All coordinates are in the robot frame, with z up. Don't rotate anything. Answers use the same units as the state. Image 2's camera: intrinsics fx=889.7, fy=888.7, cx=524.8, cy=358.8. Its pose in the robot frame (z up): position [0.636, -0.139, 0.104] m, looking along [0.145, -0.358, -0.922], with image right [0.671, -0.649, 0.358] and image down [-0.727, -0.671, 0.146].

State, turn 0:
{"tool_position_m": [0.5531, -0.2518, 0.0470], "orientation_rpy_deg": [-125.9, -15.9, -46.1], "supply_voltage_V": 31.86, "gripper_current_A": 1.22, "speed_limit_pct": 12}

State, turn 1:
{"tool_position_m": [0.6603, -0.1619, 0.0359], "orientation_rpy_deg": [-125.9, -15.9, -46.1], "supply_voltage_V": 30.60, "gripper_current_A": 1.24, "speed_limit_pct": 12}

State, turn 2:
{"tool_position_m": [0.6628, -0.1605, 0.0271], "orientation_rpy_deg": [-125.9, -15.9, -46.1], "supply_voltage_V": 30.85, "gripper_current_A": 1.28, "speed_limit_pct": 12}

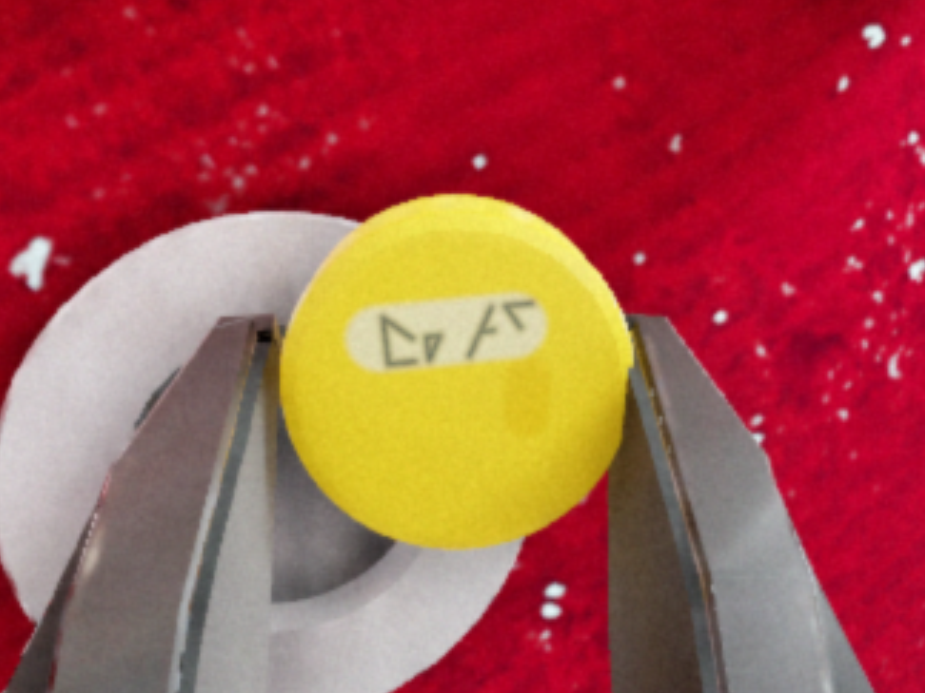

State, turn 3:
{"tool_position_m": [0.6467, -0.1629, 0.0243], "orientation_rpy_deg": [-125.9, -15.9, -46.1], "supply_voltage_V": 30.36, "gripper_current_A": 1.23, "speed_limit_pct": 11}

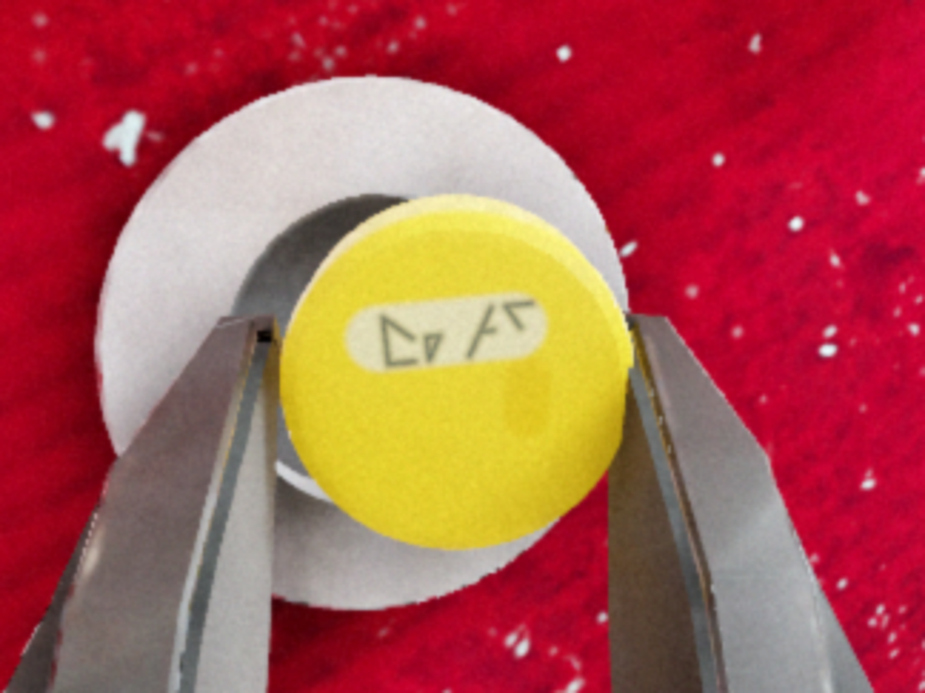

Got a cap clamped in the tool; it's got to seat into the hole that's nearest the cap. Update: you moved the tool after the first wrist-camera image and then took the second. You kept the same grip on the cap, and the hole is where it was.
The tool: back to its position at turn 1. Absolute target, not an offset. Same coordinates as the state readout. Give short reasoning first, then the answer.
Now at [0.6467, -0.1629, 0.0243]
Move by [0.0136, 0.0010, 0.0116]
x: 0.6467 + 0.0136 = 0.6603
y: -0.1629 + 0.0010 = -0.1619
z: 0.0243 + 0.0116 = 0.0359
So: [0.6603, -0.1619, 0.0359]
